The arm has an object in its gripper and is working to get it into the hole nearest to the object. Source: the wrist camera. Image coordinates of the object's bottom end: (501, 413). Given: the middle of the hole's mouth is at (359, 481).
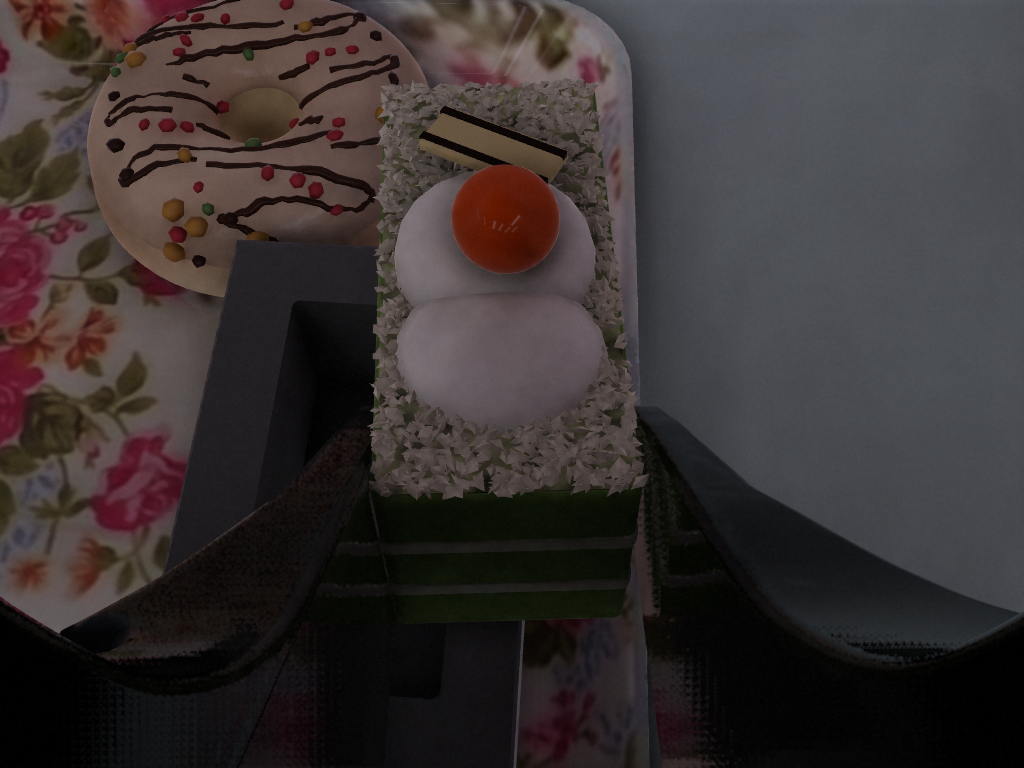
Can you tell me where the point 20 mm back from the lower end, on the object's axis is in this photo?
(499, 326)
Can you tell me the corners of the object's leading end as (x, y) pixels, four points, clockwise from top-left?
(403, 247), (584, 241), (623, 619), (396, 627)
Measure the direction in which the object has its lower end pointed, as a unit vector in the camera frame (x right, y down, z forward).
[0.00, 0.57, 0.82]
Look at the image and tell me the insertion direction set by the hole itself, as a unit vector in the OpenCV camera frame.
[0.00, 0.49, 0.87]
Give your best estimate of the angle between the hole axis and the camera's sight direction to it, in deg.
26 degrees
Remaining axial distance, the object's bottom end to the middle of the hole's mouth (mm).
21 mm
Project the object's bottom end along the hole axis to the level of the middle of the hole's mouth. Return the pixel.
(502, 477)
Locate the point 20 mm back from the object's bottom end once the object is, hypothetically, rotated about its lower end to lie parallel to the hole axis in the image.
(499, 337)
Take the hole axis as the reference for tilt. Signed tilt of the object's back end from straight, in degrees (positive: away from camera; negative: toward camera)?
+5°
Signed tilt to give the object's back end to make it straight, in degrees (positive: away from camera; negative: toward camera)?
-5°
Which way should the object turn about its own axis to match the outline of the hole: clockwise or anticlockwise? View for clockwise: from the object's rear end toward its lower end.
clockwise
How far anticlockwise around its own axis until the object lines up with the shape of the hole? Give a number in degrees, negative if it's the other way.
-6
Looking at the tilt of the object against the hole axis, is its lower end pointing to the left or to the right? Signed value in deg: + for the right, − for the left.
-1
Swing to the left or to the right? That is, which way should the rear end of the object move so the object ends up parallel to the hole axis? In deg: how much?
left, 1 degree
